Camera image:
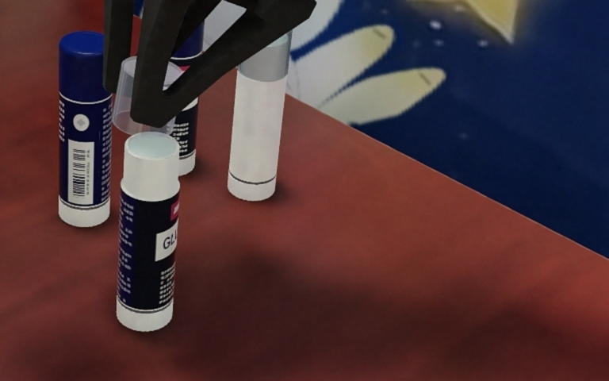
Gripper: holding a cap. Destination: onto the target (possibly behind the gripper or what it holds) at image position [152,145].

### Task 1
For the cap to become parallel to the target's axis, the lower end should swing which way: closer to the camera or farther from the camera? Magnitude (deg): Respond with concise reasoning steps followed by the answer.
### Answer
Lower end at (142, 124)
10 mm back along its center line: (146, 102)
If it were straight, that would be at (143, 102)
The difference has a component of 0.9 px farther from the camera
At about 1.22 px/mm, that's 0.9 / 1.22 = 0.7 mm
Its tail end leans asin(0.7 / 10) = 4° that way, so its lower end points closer to the camera
Final answer: Farther, 4°

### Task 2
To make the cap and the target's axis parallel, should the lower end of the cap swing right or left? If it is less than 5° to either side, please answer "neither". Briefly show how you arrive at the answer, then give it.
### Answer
Lower end at (142, 124)
10 mm back along its center line: (146, 102)
If it were straight, that would be at (143, 102)
The difference has a component of 3.4 px right
At about 2.52 px/mm, that's 3.4 / 2.52 = 1.3 mm
Its tail end leans asin(1.3 / 10) = 7° that way, so its lower end points left
Final answer: Right

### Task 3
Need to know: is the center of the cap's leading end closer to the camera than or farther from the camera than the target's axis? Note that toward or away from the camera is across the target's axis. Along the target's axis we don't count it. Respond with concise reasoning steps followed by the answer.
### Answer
Lower end at (142, 124), target at (152, 145)
Gap along the axis ≈ 10.5 mm
Pushed straight on, it lands at (141, 146)
Its miss has a component of 2.0 px closer to the camera
Scale that way ≈ 1.26 px/mm
Offset = 2.0 / 1.26 = 1.6 mm
Final answer: Closer
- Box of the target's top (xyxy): [124, 131, 179, 159]
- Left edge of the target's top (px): (124, 143)
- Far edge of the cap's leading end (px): (142, 110)
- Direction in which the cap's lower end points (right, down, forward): [-0.23, 0.86, 0.45]
